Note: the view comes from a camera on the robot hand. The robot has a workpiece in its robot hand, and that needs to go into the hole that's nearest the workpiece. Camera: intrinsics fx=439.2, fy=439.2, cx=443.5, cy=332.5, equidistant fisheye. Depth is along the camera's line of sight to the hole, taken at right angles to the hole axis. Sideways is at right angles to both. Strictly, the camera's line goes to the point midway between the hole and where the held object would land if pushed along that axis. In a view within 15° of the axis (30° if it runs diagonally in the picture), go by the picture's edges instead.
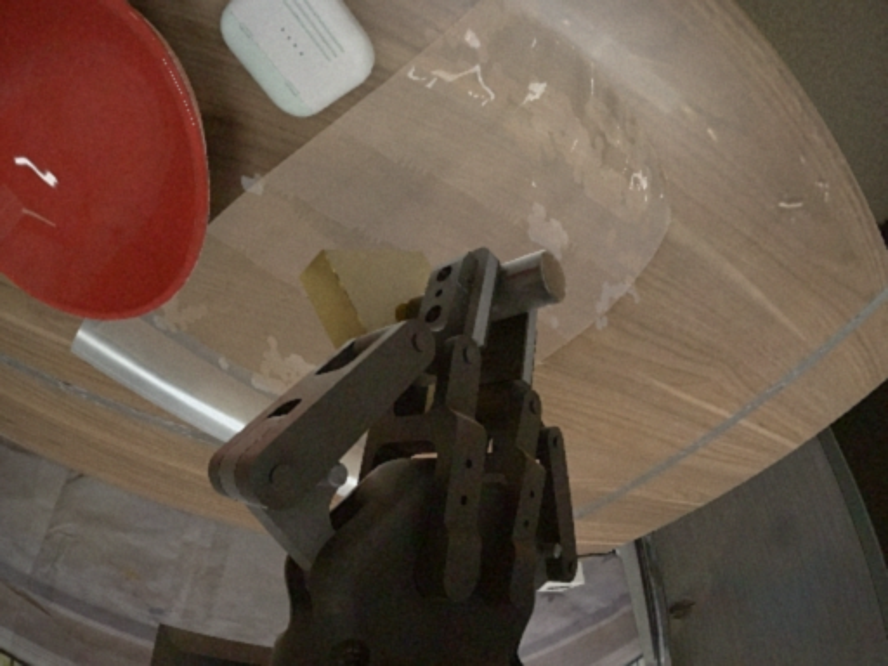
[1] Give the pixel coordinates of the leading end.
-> [419, 318]
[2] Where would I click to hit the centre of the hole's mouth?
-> [413, 323]
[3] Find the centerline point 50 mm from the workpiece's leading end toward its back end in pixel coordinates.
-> [524, 284]
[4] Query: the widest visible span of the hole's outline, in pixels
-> 49 px
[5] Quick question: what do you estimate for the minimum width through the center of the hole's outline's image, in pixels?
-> 26 px
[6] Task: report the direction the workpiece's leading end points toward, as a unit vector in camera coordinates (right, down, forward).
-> [-0.74, 0.21, 0.63]
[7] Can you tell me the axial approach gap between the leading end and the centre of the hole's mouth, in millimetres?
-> 4.0 mm
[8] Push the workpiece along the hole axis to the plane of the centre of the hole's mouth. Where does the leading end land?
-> [413, 323]
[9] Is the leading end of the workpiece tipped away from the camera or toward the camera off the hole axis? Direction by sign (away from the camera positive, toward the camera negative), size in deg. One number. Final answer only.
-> 12
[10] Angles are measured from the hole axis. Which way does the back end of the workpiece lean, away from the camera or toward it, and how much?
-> Toward the camera, 12 degrees.
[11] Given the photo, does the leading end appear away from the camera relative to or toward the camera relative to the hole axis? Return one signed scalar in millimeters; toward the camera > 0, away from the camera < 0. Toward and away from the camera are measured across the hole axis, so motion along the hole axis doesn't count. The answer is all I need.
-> 0.3
